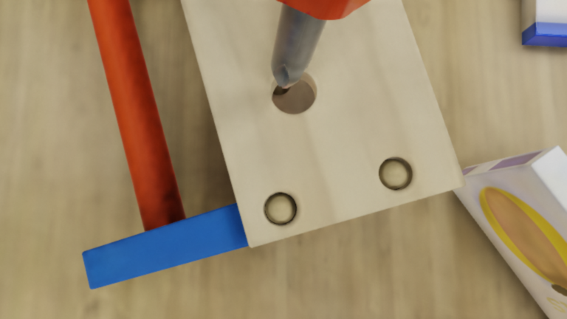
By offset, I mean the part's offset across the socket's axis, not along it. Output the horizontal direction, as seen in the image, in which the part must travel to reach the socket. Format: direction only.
right

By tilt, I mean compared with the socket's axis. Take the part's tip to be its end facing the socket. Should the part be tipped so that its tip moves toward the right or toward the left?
Its tip should move toward the right.

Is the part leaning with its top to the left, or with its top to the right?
Top to the right

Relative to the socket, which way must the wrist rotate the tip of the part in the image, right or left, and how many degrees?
Right, 9 degrees

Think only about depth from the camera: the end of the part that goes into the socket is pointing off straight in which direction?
Toward the camera

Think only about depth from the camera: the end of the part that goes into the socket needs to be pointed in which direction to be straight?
Away from the camera

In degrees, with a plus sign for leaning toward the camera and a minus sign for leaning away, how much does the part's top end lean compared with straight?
-6°
